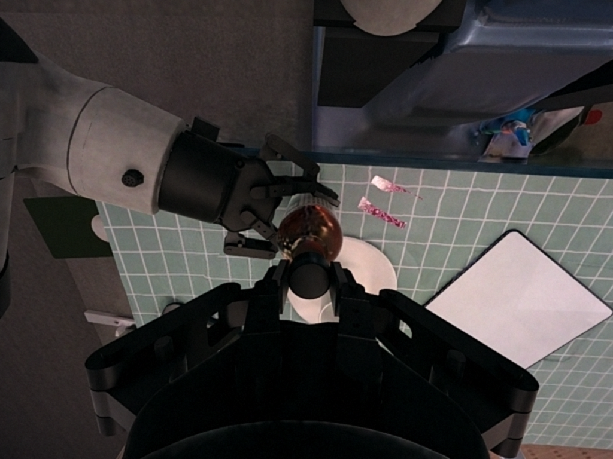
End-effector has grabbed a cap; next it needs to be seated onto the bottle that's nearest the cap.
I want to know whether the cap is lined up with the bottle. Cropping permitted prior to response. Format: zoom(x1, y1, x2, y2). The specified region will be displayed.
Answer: zoom(270, 220, 370, 320)
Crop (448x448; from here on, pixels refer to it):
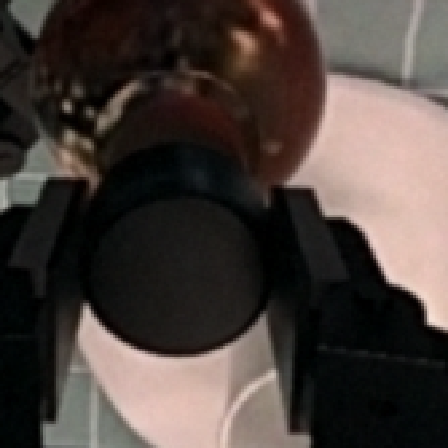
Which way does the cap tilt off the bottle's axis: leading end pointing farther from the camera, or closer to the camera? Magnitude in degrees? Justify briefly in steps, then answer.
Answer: If it were straight, the cap would be seen about 32° from end-on
It's seen about 28° from end-on
Its tail end leans 32 - 28 = 4° closer to the camera, so its leading end points farther from the camera
Final answer: Farther, 4°
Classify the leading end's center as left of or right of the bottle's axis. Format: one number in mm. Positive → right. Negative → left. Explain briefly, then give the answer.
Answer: Leading end at [177, 225], bottle at [175, 189]
Gap along the axis ≈ 3.4 mm
Pushed straight on, it lands at [177, 214]
Its miss has a component of 2.8 px right
Scale that way ≈ 5.87 px/mm
Offset = 2.8 / 5.87 = 0.5 mm
Final answer: 0.5
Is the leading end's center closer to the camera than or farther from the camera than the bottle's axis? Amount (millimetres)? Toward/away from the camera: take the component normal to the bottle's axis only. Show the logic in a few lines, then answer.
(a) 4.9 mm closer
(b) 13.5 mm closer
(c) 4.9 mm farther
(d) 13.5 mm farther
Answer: Leading end at [177, 225], bottle at [175, 189]
Gap along the axis ≈ 3.4 mm
Pushed straight on, it lands at [177, 214]
Its miss has a component of 25.1 px farther from the camera
Scale that way ≈ 5.13 px/mm
Offset = 25.1 / 5.13 = 4.9 mm
Final answer: c
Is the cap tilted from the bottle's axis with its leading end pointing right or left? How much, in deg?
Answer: 0°
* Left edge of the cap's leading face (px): [86, 223]
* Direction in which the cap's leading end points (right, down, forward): [0.02, -0.30, 0.95]
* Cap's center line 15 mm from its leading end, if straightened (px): [176, 278]
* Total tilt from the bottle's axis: 4°
